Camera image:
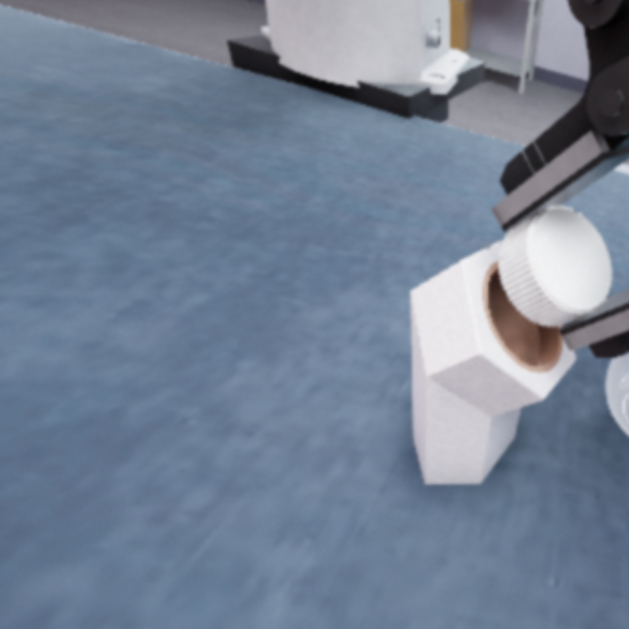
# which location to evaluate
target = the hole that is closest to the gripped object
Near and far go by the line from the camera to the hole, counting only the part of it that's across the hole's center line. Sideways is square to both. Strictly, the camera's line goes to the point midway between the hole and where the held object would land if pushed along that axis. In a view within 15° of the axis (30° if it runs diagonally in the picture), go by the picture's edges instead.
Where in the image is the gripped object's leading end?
[543, 275]
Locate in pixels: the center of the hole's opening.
[526, 315]
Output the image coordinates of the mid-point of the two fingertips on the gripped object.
[563, 264]
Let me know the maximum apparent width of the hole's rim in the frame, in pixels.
108 px
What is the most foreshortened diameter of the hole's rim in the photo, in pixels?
61 px
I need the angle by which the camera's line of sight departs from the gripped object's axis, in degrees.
43°
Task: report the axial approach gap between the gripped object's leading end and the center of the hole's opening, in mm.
11.8 mm
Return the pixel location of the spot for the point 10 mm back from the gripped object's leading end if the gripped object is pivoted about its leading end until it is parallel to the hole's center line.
[570, 261]
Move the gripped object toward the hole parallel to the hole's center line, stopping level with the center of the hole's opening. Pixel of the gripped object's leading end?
[513, 290]
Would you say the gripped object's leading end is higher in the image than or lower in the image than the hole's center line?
higher
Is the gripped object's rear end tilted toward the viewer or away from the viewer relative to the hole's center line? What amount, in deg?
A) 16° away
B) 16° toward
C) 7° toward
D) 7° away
B
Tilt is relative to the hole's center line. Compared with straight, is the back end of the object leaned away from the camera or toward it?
Toward the camera
